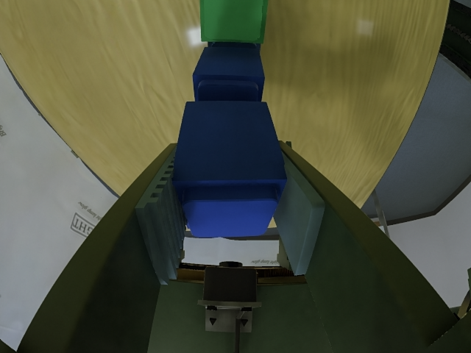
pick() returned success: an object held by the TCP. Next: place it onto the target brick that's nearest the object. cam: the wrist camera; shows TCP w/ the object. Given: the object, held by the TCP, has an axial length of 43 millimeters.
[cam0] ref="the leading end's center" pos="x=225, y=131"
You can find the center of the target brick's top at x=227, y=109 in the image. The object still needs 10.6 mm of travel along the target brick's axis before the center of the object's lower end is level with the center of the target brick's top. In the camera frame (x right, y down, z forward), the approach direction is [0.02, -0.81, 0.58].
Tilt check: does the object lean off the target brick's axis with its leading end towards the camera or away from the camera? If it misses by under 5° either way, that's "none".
none
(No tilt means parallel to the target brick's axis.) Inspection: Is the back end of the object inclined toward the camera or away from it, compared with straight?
The back end is inclined 2° toward the camera.
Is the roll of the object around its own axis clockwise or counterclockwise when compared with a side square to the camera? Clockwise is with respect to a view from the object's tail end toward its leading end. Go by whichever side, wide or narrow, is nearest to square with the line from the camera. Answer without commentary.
Clockwise
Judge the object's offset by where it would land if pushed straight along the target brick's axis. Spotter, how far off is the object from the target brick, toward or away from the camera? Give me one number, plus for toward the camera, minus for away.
-4.0 mm
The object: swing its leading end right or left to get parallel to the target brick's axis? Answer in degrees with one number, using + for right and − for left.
4
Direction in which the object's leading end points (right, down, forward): [-0.06, -0.79, 0.60]
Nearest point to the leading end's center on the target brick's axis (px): x=225, y=124
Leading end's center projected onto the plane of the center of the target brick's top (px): x=226, y=116
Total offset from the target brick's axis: 4.0 mm
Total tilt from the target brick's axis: 5°
